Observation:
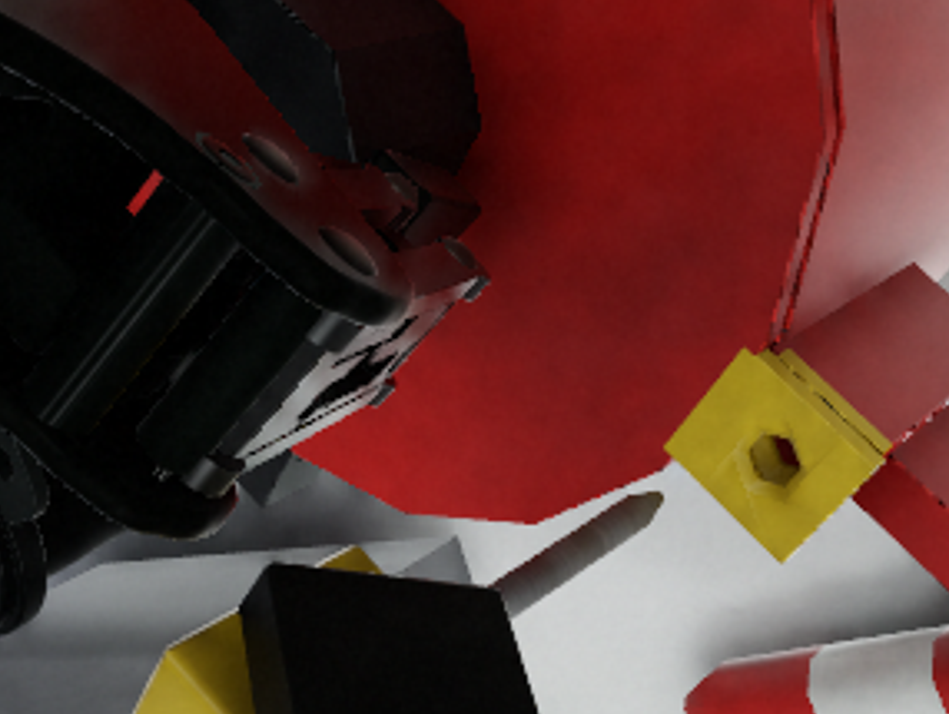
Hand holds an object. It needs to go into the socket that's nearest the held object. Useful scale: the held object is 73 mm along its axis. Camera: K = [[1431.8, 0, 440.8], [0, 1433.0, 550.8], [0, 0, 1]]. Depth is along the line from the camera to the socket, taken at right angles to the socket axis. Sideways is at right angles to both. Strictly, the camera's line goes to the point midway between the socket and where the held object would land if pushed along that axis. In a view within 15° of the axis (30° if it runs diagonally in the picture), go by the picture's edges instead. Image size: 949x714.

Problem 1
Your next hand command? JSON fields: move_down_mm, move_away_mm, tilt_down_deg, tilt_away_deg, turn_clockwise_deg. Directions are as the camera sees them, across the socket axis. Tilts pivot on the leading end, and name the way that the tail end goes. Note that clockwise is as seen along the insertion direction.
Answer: {"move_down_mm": 4.1, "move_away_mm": -4.3, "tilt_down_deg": 1, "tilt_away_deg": 1, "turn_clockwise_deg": 0}
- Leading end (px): (659, 496)
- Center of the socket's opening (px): (768, 463)
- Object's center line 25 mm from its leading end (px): (530, 582)
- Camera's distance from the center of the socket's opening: 16.8 cm
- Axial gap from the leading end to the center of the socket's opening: 14.3 mm
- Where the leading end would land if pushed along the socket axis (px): (721, 453)
